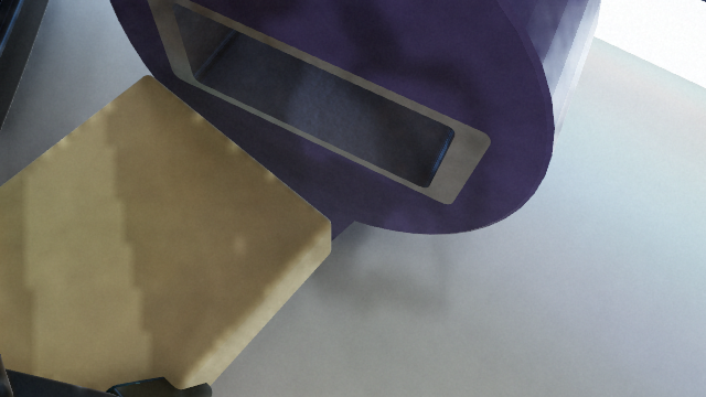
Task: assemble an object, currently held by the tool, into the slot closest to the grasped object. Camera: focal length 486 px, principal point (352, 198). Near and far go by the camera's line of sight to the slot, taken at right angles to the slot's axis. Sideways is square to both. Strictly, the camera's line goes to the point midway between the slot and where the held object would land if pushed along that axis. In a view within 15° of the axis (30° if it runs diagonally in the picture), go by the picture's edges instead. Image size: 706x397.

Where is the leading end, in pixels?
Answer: (242, 162)
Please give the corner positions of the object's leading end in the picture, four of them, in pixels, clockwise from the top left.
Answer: (147, 69), (334, 221), (333, 250), (172, 116)
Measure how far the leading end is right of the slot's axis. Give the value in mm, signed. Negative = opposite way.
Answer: -5
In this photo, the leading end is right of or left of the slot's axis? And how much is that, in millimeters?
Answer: 5 mm left
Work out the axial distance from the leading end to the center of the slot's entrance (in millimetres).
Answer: 13
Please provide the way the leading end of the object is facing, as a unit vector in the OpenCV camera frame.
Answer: [0.64, -0.69, 0.33]
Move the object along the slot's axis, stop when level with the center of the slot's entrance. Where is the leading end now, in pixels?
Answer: (267, 127)
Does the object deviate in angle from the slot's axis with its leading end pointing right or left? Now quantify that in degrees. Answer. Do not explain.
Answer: 11° right
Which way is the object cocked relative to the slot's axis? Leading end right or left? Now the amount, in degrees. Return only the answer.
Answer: 11° right
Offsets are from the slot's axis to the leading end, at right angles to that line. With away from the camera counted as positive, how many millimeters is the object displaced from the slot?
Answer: 24 mm
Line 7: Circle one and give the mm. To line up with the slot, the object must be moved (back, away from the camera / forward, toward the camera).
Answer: Forward, toward the camera, 24 mm
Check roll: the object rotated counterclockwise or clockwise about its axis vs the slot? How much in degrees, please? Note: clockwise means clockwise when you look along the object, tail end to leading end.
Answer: 1° counterclockwise
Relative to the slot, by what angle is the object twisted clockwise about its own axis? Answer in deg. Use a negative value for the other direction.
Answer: -1
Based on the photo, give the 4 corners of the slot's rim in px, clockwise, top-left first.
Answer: (170, 0), (457, 130), (427, 190), (194, 80)
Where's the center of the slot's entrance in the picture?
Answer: (307, 101)
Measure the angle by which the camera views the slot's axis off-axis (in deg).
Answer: 58
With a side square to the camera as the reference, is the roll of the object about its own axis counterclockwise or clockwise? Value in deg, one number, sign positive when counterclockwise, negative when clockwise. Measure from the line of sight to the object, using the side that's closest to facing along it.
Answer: 27
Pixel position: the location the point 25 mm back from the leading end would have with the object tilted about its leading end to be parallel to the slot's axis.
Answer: (189, 236)
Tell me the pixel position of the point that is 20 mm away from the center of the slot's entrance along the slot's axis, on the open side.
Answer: (265, 163)
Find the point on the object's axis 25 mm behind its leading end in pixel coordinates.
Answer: (173, 226)
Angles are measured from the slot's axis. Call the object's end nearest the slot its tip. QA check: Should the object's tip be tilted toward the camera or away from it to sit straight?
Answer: The tip should be tilted 8° away from the camera.
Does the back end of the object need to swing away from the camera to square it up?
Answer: No
